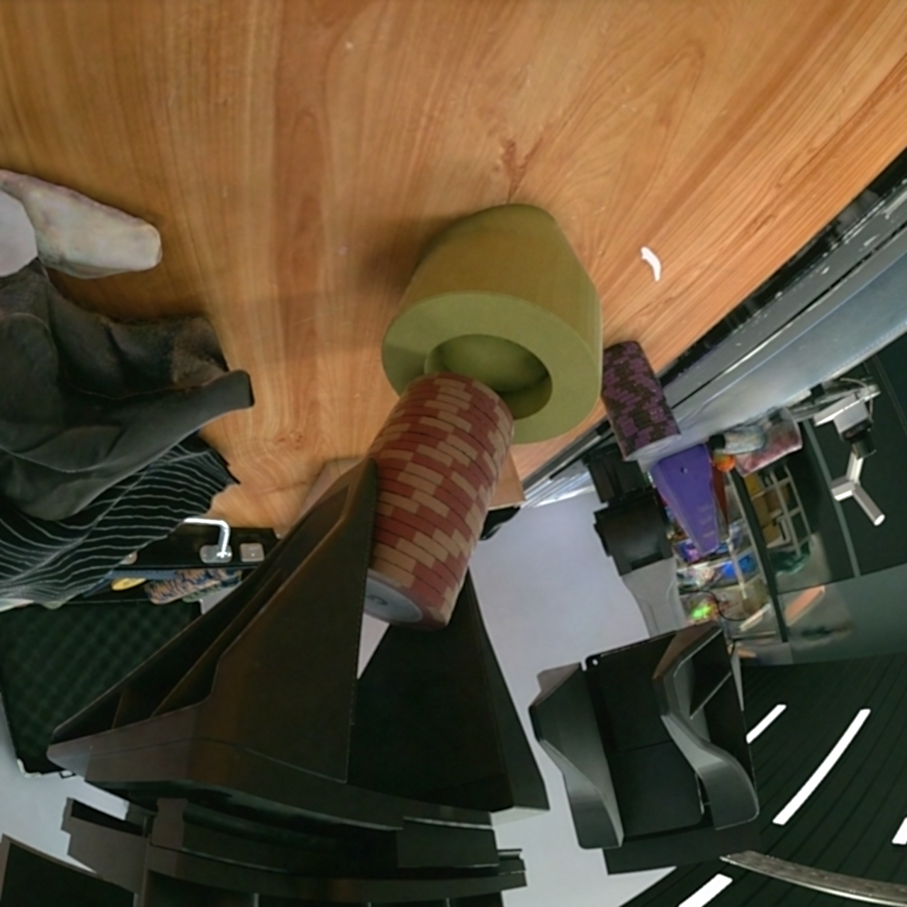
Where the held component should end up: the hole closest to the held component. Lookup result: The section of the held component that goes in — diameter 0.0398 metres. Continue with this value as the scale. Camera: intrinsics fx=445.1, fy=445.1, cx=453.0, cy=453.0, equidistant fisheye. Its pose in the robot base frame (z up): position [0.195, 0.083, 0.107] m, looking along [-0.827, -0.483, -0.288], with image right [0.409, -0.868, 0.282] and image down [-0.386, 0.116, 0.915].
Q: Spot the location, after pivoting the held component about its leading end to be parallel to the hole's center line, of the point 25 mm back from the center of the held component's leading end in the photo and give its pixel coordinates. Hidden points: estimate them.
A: (437, 483)
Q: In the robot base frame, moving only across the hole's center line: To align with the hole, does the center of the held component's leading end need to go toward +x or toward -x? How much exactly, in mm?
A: 15.2 mm +x
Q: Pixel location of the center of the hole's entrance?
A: (487, 382)
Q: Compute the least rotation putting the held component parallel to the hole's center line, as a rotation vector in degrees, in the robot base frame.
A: [9, -4, 3]
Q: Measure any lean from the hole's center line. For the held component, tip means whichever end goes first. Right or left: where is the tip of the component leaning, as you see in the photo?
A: right
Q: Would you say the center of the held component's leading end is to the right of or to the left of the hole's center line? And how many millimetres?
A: 6.7 mm left
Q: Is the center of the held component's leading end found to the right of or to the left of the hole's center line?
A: Left
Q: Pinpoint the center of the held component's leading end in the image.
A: (456, 418)
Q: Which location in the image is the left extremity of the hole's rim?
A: (424, 365)
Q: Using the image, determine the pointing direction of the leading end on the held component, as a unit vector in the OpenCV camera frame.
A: [0.32, -0.73, 0.61]
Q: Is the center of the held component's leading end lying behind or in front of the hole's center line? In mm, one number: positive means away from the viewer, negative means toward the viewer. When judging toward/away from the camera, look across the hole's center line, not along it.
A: +13.9
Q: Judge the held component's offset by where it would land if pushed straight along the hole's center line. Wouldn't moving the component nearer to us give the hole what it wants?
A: Yes
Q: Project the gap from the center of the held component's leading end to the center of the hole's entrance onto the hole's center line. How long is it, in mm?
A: 7.0 mm
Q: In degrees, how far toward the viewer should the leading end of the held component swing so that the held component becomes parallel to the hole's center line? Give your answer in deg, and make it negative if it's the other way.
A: +7.7
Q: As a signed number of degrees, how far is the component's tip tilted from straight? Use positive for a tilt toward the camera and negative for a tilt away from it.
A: -7.7°
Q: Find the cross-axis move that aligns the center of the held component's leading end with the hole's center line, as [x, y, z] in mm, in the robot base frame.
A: [15.2, -1.9, 1.2]
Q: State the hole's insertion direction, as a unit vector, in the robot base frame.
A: [0.00, -0.54, -0.84]
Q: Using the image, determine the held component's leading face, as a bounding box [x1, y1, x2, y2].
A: [401, 370, 513, 458]
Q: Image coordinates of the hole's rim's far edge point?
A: (476, 418)
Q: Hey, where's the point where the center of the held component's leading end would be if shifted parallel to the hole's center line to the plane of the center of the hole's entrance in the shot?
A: (460, 402)
